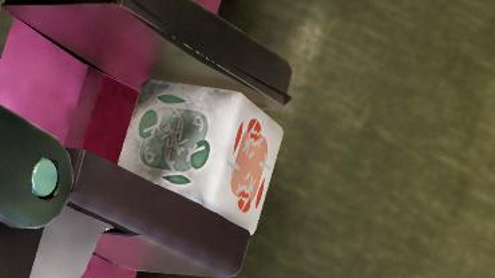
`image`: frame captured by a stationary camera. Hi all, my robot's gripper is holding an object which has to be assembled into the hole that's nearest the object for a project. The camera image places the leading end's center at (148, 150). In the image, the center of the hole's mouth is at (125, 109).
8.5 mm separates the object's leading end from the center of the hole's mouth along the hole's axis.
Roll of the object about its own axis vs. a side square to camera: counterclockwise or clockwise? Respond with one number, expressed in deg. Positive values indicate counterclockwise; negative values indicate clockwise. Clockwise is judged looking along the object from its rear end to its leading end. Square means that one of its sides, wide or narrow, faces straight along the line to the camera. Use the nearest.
-14

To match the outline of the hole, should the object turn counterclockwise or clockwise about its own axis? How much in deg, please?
0°

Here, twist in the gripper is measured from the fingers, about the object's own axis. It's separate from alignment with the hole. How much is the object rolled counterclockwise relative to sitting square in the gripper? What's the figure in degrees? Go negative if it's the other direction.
-1

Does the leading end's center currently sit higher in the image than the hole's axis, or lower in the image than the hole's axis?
lower

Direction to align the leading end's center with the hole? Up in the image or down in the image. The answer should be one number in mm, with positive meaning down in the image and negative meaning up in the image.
-4.8

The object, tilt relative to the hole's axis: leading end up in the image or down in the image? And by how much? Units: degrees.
down, 1°

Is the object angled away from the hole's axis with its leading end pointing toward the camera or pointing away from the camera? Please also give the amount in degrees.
away, 2°

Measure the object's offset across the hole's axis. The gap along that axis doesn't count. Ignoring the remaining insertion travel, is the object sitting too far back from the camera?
No.

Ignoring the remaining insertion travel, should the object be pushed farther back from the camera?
Yes.
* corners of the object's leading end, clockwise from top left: (140, 74), (188, 113), (156, 223), (106, 188)
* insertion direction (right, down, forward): [-0.92, -0.17, 0.36]
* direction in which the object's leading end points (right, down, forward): [-0.91, -0.15, 0.39]
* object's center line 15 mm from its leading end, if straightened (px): (248, 170)
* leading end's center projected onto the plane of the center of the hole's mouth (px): (93, 139)
